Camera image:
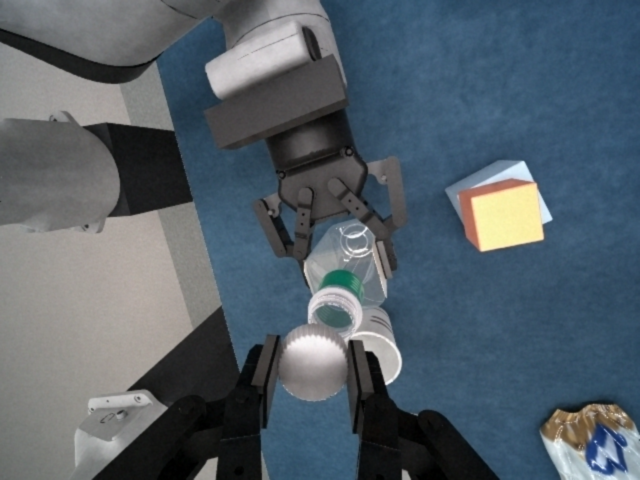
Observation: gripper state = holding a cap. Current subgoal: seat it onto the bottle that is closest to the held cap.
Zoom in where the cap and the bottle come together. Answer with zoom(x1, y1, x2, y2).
zoom(260, 260, 400, 400)
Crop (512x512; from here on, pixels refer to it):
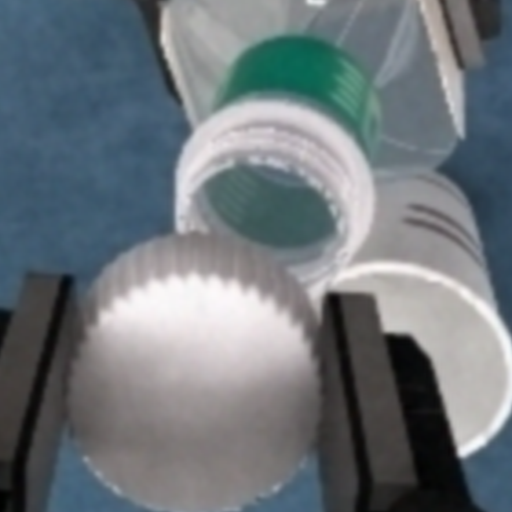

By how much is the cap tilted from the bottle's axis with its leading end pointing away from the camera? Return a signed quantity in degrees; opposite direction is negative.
10

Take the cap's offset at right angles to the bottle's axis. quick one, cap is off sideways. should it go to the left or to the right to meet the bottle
to the right

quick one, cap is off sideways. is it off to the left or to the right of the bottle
to the left
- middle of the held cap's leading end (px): (196, 345)
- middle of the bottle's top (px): (260, 235)
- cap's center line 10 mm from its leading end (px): (195, 385)
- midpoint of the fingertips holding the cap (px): (195, 363)
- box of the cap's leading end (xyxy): [71, 227, 321, 459]
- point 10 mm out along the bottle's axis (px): (250, 267)
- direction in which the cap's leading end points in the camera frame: [-0.01, -0.16, 0.99]
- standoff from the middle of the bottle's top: 32 mm
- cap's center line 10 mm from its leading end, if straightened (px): (180, 391)
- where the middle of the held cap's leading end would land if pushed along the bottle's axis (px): (238, 231)
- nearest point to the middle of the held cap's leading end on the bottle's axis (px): (222, 350)
